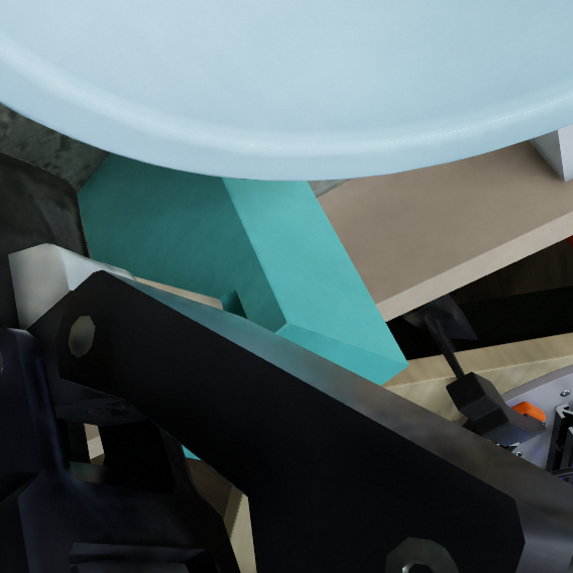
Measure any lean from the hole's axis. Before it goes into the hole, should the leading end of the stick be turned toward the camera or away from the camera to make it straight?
toward
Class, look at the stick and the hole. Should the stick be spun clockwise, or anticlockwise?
anticlockwise
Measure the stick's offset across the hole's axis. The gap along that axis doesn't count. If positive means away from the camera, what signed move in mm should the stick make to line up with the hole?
-2.4 mm
